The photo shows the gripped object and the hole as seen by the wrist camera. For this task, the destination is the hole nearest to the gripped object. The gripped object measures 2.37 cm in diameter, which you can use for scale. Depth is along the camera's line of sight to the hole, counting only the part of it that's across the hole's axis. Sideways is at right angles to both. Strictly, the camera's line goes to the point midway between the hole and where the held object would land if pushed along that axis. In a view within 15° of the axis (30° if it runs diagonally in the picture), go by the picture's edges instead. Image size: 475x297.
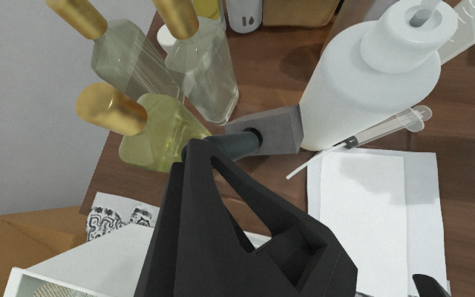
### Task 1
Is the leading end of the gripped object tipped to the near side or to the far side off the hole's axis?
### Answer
far side

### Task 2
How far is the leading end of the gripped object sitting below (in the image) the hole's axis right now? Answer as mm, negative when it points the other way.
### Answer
1.1

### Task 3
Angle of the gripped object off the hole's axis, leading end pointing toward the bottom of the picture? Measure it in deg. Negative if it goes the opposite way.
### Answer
11

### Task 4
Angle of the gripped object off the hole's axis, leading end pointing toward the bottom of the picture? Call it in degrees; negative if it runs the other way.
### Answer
11

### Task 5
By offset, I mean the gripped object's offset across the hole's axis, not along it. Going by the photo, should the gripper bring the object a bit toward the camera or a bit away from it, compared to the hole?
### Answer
A bit toward the camera, 3.7 mm.

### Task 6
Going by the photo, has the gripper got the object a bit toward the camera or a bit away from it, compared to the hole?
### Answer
A bit away from the camera, 3.7 mm.

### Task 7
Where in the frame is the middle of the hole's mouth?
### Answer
[251, 139]

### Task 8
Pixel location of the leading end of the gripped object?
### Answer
[248, 142]

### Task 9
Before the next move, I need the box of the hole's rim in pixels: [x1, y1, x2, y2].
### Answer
[240, 127, 262, 150]

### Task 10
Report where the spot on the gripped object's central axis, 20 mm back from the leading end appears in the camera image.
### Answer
[239, 145]

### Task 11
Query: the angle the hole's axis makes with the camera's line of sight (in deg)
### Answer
31°

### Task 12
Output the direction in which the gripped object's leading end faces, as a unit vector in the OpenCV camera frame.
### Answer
[0.49, -0.14, 0.86]

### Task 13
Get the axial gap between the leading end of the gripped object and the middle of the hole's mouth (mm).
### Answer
2.6 mm
